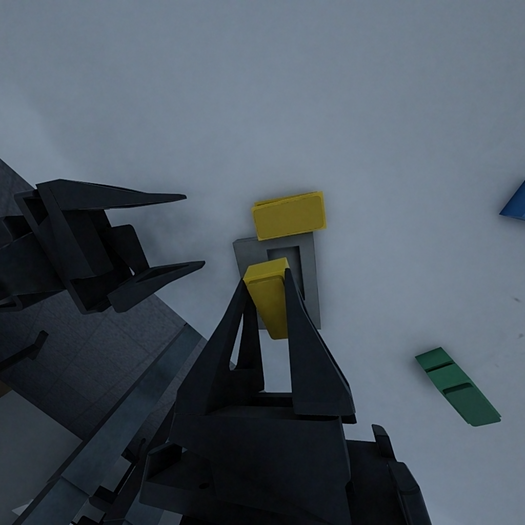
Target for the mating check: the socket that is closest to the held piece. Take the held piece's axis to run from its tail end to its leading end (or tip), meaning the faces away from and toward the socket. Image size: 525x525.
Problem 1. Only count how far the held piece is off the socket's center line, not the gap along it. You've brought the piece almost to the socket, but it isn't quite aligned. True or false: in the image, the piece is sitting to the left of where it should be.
True
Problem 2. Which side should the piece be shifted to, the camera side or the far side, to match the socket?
The far side, 8.6 mm.
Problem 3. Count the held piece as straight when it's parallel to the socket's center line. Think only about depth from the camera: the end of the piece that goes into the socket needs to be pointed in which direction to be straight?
Away from the camera
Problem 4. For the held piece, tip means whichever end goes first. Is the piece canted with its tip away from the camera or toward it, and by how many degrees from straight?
Tip toward the camera, 8°
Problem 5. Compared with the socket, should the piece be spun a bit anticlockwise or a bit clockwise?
clockwise
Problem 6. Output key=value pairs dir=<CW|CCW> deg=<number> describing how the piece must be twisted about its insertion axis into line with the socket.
dir=CW deg=8
